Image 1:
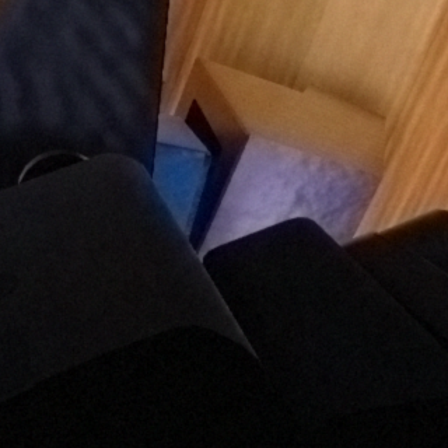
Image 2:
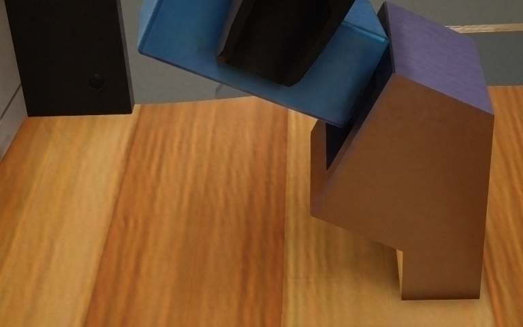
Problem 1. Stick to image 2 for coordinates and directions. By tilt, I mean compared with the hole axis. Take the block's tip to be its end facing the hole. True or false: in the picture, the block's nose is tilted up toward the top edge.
True
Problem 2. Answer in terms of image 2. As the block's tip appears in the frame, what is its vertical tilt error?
Tip tilted up
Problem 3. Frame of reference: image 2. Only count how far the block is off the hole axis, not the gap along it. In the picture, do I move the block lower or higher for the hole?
Move it lower in the picture.
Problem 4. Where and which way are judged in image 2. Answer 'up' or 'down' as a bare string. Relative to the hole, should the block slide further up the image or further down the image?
down
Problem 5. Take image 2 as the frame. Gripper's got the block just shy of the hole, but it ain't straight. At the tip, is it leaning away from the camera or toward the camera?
Away
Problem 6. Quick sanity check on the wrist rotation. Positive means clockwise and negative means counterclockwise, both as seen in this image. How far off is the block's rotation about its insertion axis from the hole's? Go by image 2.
-7.1°
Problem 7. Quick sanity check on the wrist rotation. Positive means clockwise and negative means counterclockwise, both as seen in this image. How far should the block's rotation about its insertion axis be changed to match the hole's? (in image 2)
7.1°
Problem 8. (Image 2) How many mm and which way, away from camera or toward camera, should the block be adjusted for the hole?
4 mm away from the camera.
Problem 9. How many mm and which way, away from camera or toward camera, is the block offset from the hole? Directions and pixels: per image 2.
4 mm toward the camera.
